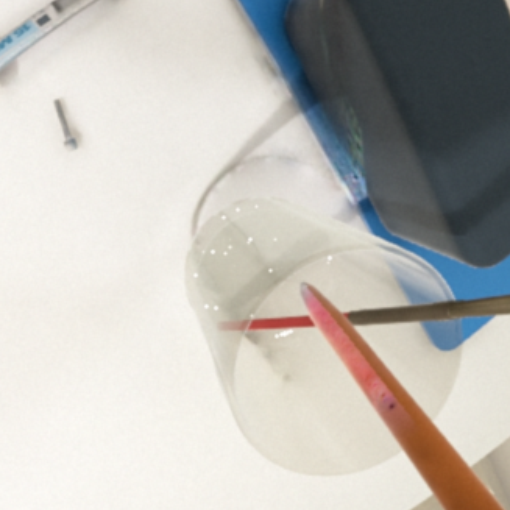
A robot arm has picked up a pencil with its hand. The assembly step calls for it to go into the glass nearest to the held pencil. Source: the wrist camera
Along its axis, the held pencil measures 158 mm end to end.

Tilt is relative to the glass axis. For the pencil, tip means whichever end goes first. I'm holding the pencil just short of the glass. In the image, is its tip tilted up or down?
Up

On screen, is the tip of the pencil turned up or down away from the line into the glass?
up

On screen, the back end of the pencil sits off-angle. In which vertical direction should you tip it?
Up

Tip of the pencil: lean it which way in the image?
Left

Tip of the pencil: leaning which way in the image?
Right

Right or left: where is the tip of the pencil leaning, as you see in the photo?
right

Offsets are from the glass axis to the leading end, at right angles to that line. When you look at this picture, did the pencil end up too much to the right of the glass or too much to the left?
left

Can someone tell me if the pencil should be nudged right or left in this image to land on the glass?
It should be nudged right.

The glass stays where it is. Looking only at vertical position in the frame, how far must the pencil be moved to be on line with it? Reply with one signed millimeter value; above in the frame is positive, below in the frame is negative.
-29.9 mm
